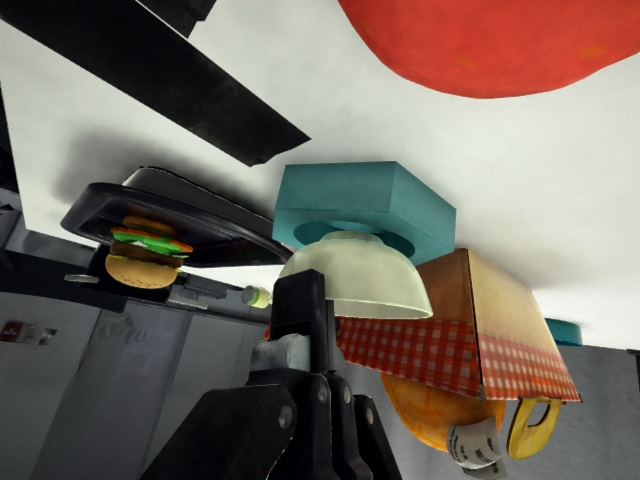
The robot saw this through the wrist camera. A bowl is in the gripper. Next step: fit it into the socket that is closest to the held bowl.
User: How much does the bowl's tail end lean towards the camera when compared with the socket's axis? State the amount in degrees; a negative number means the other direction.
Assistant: 0
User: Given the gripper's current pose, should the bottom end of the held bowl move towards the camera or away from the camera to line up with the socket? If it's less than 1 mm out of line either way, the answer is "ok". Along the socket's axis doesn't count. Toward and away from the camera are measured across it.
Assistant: away
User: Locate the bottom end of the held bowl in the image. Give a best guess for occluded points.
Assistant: (351, 240)
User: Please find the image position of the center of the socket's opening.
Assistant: (352, 244)
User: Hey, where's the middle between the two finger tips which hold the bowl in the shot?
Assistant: (303, 278)
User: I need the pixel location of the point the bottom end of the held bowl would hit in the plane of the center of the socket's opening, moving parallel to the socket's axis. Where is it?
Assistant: (352, 233)
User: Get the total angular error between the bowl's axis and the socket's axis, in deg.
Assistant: 6°
